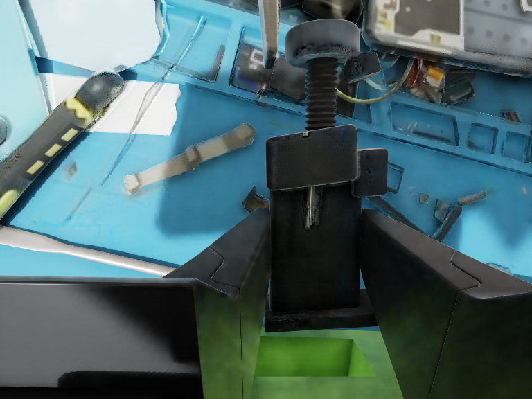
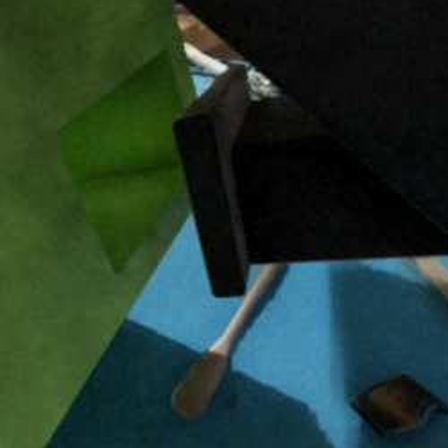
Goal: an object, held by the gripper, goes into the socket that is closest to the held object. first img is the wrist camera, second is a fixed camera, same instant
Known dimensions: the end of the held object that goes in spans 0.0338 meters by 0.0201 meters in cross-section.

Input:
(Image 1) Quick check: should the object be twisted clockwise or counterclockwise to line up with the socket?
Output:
counterclockwise
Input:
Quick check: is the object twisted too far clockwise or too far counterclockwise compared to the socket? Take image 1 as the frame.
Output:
clockwise
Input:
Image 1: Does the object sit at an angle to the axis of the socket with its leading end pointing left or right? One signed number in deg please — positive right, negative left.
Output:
8
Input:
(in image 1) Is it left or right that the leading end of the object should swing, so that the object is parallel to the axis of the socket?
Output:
Left
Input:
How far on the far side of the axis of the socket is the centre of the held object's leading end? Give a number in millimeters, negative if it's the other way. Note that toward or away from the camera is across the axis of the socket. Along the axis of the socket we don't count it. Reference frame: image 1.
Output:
3.3
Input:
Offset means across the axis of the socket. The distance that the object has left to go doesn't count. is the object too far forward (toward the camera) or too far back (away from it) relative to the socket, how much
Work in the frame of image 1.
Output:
too far back, 3.3 mm
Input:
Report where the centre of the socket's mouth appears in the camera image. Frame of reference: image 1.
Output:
(309, 355)
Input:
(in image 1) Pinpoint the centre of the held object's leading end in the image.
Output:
(320, 315)
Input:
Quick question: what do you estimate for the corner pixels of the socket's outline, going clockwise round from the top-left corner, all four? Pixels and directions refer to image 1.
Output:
(249, 335), (352, 338), (378, 378), (254, 376)
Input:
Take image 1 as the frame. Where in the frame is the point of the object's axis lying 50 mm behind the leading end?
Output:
(316, 147)
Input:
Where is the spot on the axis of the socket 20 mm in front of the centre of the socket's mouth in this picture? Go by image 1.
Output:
(316, 292)
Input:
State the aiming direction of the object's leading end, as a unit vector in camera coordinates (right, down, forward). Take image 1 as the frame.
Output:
[0.05, 0.99, 0.14]
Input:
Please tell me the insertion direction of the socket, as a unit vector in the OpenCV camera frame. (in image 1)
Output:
[-0.10, 0.98, 0.15]
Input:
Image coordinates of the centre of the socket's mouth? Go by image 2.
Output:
(145, 149)
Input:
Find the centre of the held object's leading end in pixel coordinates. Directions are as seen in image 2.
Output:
(218, 162)
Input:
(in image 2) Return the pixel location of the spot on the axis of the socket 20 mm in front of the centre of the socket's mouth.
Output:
(284, 123)
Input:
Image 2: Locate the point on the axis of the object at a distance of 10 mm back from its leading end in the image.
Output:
(300, 148)
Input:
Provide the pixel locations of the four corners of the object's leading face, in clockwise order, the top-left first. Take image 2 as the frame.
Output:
(163, 111), (224, 67), (245, 187), (209, 301)
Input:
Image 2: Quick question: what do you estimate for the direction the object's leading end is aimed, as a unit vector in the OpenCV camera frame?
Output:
[-0.91, 0.08, 0.41]
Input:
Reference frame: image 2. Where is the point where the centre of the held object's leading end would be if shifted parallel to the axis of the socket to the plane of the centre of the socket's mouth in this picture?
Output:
(142, 173)
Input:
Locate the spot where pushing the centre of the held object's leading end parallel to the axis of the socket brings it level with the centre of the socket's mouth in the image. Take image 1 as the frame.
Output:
(316, 350)
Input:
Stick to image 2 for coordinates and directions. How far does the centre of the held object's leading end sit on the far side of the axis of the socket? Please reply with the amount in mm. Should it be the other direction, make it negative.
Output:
-1.8
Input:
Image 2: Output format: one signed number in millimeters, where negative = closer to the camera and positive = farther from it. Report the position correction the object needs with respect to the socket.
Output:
1.8
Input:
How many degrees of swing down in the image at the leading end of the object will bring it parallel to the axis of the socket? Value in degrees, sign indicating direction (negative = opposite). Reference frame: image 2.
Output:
-1
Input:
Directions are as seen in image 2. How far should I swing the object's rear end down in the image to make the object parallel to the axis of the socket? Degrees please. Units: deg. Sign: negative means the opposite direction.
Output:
1
